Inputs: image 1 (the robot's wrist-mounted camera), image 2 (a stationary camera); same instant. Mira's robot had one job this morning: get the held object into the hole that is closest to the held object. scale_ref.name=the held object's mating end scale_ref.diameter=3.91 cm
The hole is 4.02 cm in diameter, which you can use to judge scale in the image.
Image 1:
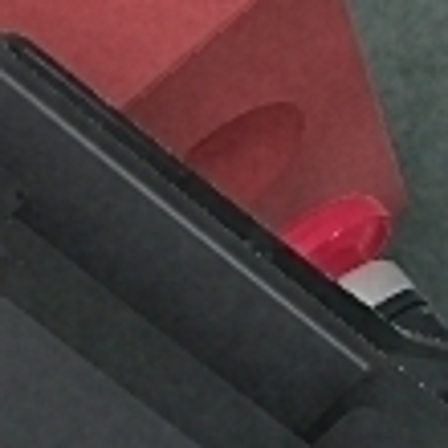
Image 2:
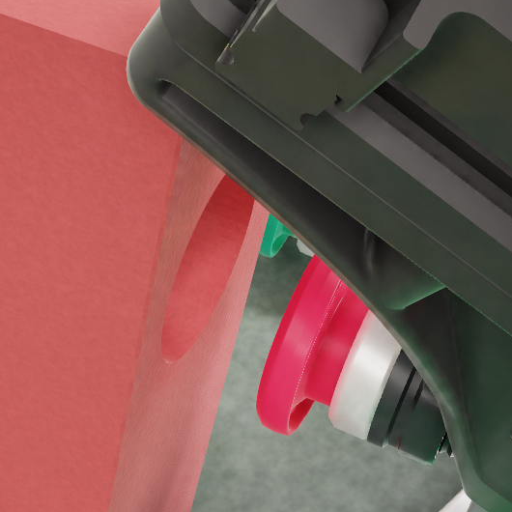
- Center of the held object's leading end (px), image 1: (282, 256)
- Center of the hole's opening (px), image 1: (218, 182)
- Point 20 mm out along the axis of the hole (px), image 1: (286, 263)
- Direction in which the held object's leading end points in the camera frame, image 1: [-0.64, -0.75, 0.16]
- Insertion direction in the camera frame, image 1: [-0.65, -0.74, 0.15]
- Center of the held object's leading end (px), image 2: (290, 320)
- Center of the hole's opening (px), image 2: (211, 260)
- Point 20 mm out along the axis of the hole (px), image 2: (314, 301)
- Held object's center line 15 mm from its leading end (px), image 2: (369, 352)
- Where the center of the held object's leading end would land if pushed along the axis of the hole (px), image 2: (205, 286)
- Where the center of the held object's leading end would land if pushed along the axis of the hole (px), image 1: (225, 190)
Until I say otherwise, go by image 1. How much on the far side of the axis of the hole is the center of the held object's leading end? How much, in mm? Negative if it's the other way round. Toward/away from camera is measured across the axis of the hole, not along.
6
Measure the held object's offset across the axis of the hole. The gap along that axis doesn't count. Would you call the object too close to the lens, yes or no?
No
